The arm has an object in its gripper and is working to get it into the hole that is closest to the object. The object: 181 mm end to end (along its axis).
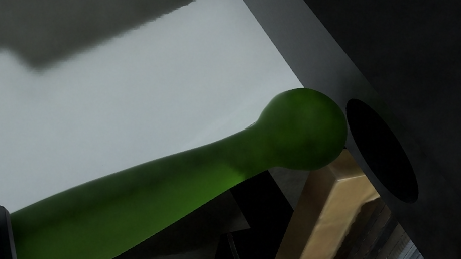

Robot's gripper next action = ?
Tilt the object's back end 3 deg down in the image, pivoting on its leading end. Shift the object 10 mm down in the image. Then guide it straight in.
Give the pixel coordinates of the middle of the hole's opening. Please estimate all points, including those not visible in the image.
(379, 151)
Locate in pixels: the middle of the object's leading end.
(342, 114)
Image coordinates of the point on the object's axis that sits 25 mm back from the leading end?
(230, 160)
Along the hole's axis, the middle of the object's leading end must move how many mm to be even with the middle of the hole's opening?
2 mm
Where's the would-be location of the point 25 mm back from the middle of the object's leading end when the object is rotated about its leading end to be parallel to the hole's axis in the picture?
(233, 165)
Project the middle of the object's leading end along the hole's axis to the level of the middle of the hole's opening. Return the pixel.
(351, 110)
